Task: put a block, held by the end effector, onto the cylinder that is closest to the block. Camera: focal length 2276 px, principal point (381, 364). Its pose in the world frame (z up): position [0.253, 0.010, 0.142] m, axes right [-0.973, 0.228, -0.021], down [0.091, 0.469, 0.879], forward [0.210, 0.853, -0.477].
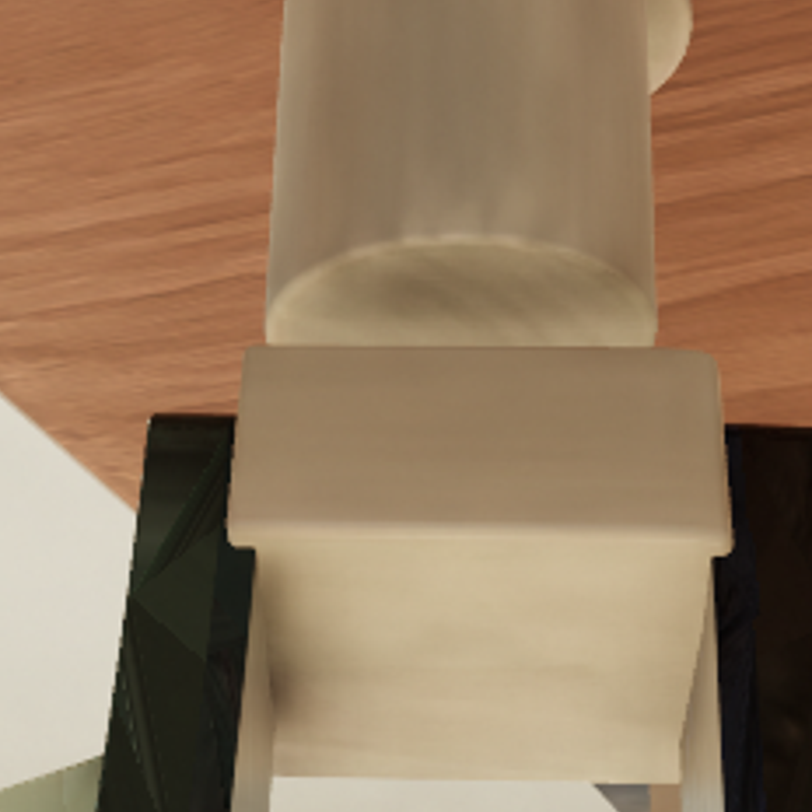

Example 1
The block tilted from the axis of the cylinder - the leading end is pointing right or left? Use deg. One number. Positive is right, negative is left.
0
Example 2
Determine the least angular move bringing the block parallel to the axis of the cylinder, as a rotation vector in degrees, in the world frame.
[-12, 2, 0]
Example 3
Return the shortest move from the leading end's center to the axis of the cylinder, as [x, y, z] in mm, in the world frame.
[3.3, 7.6, 0.0]
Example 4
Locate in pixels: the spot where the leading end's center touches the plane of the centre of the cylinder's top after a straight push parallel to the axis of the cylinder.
(482, 285)
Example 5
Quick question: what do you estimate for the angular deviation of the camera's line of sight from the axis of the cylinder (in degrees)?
61°
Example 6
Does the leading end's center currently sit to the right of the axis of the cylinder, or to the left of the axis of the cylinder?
Right
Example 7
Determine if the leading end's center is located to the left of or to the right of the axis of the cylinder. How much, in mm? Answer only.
Right, 1.7 mm
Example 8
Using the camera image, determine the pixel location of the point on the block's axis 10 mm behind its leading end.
(481, 608)
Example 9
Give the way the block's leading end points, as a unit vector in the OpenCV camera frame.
[0.03, -0.76, 0.65]
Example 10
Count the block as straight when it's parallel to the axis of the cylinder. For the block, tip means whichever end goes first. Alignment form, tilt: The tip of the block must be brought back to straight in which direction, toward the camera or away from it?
The tip must be brought back 12° toward the camera.
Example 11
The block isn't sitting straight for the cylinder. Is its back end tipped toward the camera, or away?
Toward
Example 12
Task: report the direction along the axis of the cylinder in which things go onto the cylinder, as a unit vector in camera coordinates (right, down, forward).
[0.02, -0.88, 0.48]
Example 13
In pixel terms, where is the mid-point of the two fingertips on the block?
(482, 503)
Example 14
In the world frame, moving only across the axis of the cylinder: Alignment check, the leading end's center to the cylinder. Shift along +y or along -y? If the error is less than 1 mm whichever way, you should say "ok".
+y
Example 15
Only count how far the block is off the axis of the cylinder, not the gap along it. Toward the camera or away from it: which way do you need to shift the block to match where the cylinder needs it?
Away
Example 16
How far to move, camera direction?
8.1 mm away from the camera.
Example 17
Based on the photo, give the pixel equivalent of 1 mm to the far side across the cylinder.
6.7
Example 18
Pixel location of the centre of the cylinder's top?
(458, 341)
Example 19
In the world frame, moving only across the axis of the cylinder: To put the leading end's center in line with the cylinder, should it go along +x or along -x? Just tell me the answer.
+x
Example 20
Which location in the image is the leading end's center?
(482, 483)
